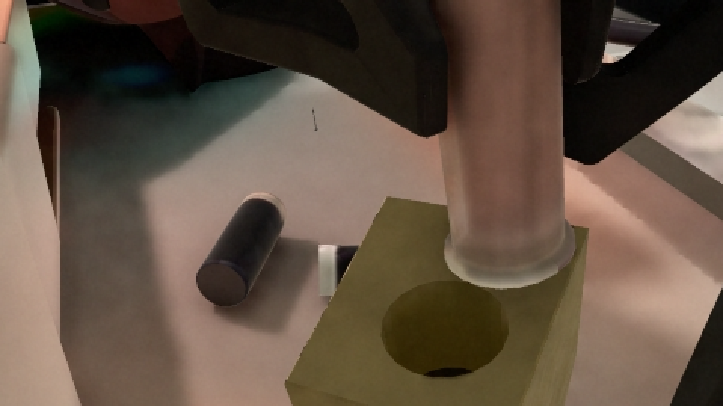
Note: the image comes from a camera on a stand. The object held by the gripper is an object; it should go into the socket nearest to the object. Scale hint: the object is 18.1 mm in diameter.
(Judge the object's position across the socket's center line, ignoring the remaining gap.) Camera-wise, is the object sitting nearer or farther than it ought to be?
farther
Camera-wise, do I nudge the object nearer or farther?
nearer
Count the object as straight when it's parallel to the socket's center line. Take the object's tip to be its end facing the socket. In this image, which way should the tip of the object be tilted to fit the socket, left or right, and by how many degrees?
Left, 2 degrees
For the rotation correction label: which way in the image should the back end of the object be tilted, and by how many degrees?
Right, 2°
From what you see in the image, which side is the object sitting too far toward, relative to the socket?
The right
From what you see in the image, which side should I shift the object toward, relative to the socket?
The left
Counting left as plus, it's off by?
-10.3 mm
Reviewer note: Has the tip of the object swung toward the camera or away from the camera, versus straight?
The tip has swung 9° toward the camera.
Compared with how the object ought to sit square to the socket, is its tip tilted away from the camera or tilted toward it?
Toward it
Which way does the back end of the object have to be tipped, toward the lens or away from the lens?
Toward the lens
